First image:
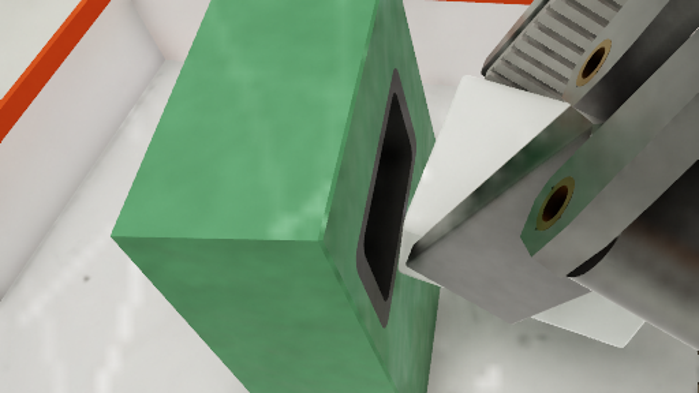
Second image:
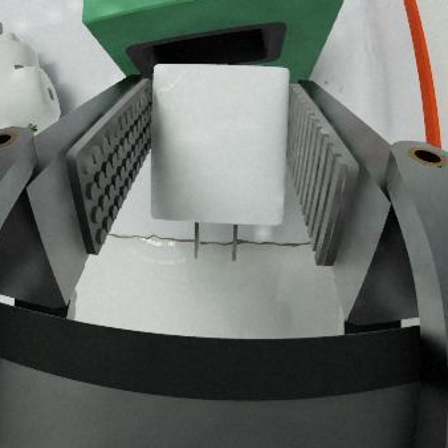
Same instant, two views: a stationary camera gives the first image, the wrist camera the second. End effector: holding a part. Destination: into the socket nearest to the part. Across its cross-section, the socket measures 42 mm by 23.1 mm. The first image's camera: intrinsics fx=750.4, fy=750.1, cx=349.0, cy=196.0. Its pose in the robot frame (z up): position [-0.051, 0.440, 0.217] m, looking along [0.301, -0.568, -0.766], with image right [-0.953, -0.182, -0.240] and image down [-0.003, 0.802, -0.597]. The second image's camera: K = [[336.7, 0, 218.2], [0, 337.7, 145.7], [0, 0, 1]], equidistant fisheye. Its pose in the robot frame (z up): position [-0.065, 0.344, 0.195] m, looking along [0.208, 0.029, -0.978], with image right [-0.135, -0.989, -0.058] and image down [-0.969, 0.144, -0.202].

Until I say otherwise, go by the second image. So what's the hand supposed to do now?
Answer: Tilt the part's back end 10° to the right and 15° toward the viewer, pivoting on its leading end. Shift the part 4 mm to the left and 3 mm away from the viewer. Then guide it straight in.
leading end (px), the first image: (430, 171)
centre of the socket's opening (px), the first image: (390, 194)
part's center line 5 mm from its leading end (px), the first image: (452, 178)
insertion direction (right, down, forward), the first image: [-0.95, 0.00, 0.30]
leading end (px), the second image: (222, 70)
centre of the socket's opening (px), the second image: (208, 53)
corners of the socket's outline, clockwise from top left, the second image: (139, 48), (271, 27), (266, 59), (156, 76)
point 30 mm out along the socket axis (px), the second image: (220, 137)
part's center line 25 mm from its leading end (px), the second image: (219, 147)
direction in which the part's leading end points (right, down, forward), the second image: [0.04, -1.00, -0.06]
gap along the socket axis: 9 mm
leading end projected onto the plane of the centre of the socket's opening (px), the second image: (218, 46)
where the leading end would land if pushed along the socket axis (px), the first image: (390, 171)
